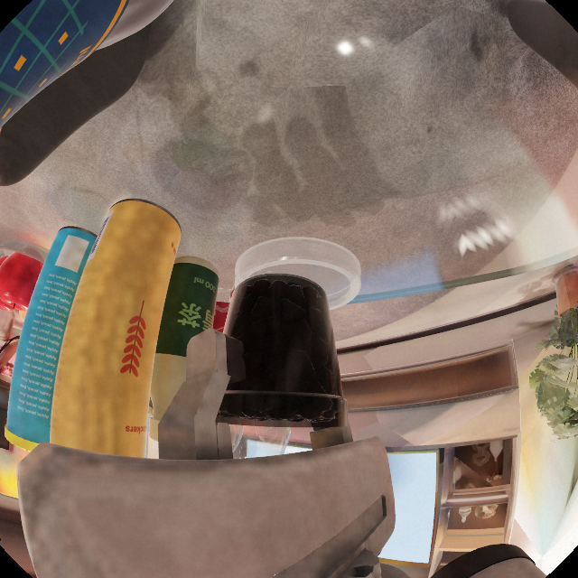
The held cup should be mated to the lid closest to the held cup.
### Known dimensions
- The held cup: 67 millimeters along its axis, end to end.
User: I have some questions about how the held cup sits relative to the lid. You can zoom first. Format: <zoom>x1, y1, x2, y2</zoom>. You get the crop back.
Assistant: <zoom>150, 190, 410, 450</zoom>
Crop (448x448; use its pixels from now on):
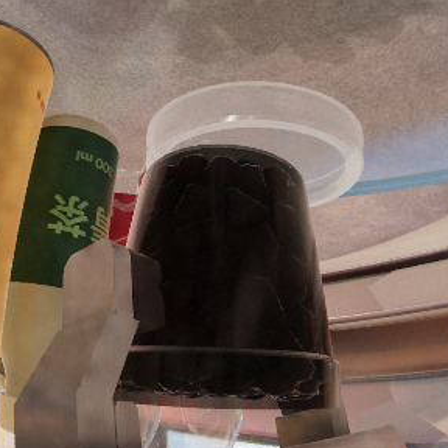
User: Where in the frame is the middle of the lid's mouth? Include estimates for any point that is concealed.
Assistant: (254, 176)
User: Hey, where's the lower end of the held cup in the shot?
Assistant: (223, 186)
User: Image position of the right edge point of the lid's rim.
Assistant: (347, 178)
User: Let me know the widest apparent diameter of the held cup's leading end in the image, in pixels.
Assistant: 162 px
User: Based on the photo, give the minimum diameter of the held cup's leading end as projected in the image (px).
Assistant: 77 px
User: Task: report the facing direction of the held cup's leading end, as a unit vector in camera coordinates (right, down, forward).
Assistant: [0.02, -0.87, 0.50]
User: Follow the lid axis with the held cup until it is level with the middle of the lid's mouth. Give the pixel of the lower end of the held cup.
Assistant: (224, 176)
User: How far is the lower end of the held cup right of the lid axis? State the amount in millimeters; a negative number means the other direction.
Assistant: -9.6
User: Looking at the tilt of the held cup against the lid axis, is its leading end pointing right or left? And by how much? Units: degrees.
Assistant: 0°
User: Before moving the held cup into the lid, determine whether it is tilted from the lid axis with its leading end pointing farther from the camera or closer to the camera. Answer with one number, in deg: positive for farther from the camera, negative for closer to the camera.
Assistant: 4
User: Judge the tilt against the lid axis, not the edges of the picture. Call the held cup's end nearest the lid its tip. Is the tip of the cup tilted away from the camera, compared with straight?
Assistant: Yes
